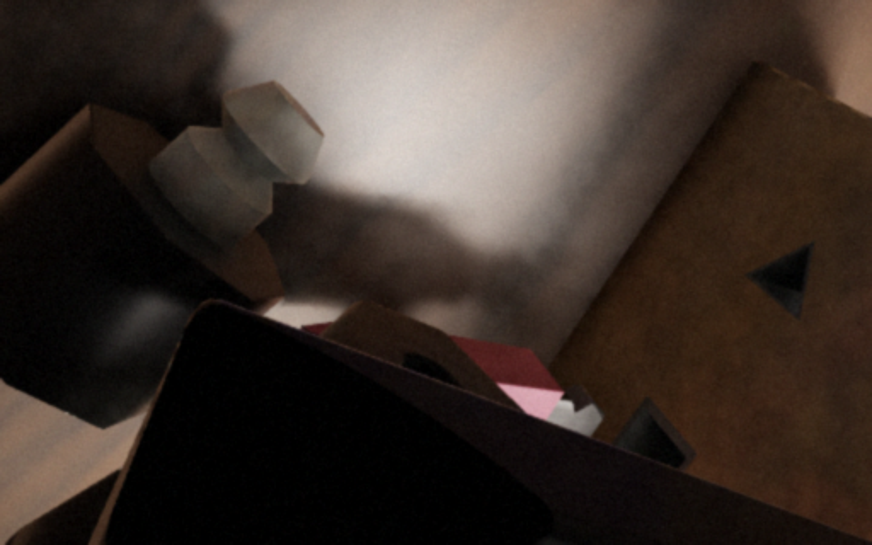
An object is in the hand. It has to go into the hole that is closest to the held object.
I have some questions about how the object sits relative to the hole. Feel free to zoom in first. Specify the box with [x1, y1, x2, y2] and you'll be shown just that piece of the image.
[460, 215, 790, 545]
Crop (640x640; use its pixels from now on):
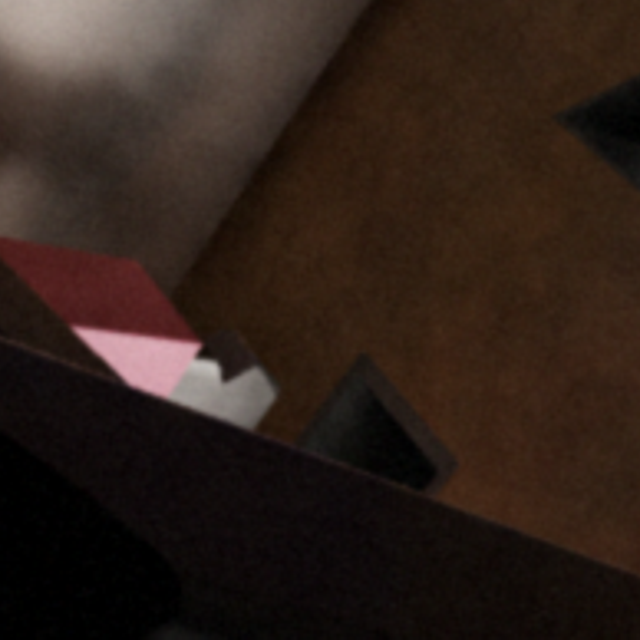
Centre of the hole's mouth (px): [332, 503]
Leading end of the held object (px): [244, 406]
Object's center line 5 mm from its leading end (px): [204, 402]
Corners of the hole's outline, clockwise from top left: [358, 374], [438, 471], [306, 634], [238, 532]
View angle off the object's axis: 43.2°
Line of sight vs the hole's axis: 40.6°
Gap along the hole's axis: 12.6 mm
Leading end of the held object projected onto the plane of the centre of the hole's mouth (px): [337, 418]
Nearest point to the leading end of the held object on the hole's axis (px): [237, 496]
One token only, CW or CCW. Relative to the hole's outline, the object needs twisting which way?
CW
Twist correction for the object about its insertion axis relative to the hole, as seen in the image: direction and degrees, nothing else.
clockwise 1.7°
